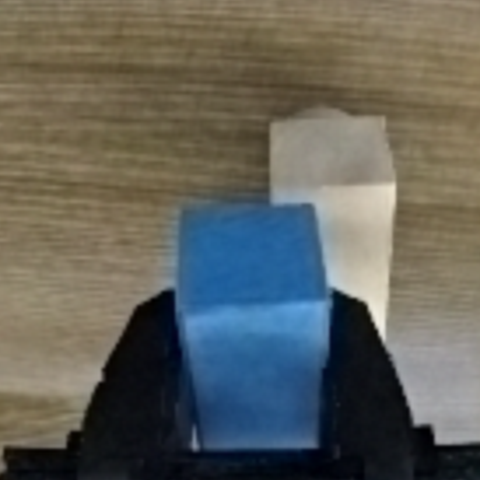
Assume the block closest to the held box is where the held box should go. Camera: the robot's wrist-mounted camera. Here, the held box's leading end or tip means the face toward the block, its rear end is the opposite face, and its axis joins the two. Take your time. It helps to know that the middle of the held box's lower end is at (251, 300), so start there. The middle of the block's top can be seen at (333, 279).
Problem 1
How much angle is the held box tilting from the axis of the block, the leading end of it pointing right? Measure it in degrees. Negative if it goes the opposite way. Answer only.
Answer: -1
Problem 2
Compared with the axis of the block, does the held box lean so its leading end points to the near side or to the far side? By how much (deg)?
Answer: 0 degrees
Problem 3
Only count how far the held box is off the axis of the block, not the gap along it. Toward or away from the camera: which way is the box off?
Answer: Toward the camera
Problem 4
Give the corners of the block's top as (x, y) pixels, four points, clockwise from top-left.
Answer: (269, 188), (397, 183), (384, 352), (281, 356)
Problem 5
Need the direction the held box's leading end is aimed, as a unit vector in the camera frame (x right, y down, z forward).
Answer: [-0.05, -0.71, 0.70]
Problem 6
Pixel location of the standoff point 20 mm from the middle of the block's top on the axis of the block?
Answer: (338, 337)
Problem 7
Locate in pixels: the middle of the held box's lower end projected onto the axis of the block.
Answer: (337, 325)
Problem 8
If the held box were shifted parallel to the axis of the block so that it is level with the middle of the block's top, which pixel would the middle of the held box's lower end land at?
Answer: (252, 253)
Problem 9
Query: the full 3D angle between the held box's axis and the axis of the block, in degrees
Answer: 1
